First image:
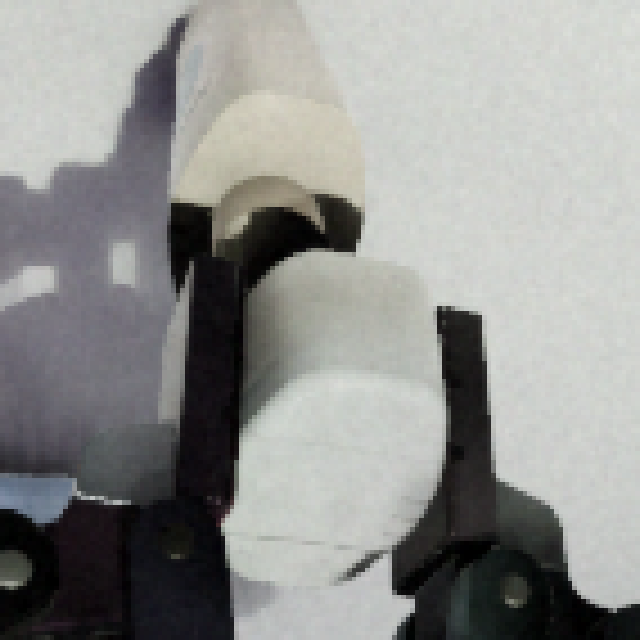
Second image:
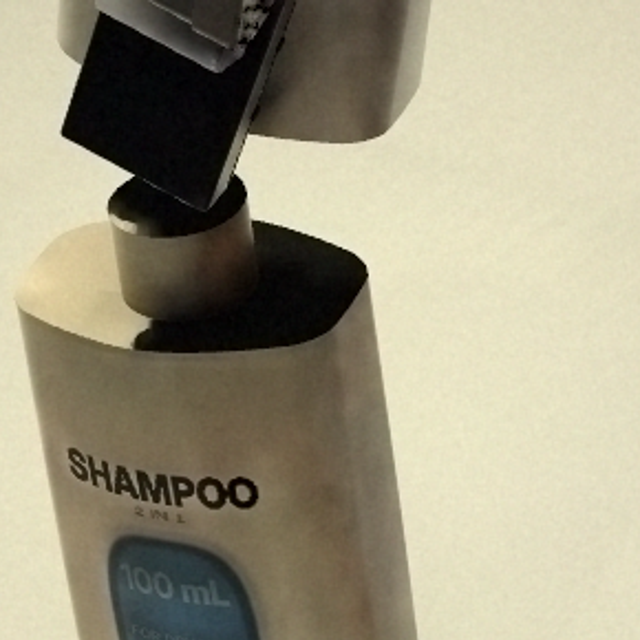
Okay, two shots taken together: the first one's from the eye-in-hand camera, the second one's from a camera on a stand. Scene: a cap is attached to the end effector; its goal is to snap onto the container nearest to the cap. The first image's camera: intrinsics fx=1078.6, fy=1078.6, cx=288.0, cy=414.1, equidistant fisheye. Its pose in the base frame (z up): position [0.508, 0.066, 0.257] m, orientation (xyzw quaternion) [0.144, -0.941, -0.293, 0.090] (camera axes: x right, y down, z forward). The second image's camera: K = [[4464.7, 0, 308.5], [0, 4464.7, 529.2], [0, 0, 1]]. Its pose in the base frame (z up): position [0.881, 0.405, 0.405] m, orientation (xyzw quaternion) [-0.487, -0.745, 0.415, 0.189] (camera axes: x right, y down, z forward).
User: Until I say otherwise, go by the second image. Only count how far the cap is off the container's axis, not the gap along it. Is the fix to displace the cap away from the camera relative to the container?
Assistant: No
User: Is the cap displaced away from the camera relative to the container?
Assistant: Yes
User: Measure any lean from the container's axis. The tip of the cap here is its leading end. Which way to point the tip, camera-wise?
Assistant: Toward the camera.
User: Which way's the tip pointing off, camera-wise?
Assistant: Away from the camera.
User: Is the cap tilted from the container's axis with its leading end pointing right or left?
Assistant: Left
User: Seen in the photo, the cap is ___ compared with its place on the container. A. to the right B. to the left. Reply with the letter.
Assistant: A
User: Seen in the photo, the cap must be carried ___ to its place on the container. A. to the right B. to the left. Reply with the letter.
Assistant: B
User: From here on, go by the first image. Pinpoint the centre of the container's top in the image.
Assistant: [271, 260]
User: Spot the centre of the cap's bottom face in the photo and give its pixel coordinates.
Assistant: [318, 372]
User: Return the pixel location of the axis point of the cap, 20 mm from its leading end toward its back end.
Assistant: [323, 481]
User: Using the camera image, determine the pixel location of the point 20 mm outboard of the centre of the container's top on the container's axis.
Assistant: [282, 325]
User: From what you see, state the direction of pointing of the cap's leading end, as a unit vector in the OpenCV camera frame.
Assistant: [-0.02, -0.75, 0.66]
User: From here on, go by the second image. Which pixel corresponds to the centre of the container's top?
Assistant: [176, 199]
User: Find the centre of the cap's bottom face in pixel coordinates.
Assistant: [238, 55]
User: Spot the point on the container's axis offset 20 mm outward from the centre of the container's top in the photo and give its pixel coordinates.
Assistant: [154, 64]
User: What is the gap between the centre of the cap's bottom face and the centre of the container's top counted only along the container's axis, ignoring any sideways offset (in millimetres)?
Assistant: 18 mm
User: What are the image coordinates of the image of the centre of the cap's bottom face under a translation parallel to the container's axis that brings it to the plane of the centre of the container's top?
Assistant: [256, 175]
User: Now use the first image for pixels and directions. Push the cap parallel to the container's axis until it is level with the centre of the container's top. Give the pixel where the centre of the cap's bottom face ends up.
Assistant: [306, 312]
